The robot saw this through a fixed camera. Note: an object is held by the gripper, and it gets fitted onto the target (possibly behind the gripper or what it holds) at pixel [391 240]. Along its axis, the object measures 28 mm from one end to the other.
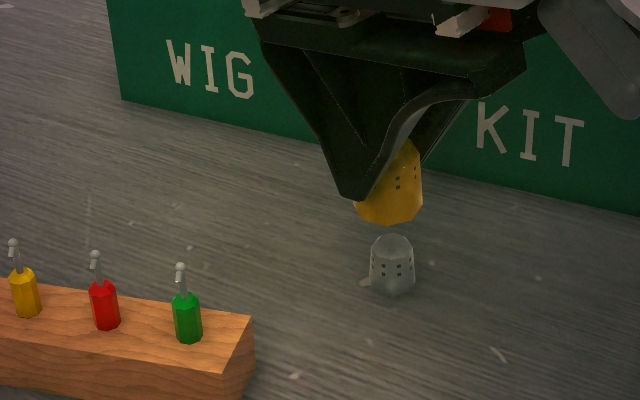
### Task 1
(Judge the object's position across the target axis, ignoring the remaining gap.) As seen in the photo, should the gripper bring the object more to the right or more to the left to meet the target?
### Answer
It should bring it more to the right.
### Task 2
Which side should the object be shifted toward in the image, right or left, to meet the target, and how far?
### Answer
Right, 1.4 mm
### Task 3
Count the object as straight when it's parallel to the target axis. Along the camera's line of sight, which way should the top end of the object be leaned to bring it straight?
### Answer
Away from the camera
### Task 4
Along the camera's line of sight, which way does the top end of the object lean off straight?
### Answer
Toward the camera
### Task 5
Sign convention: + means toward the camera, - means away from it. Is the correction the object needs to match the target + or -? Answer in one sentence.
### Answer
The correction is -.
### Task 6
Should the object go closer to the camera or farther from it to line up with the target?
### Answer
Farther
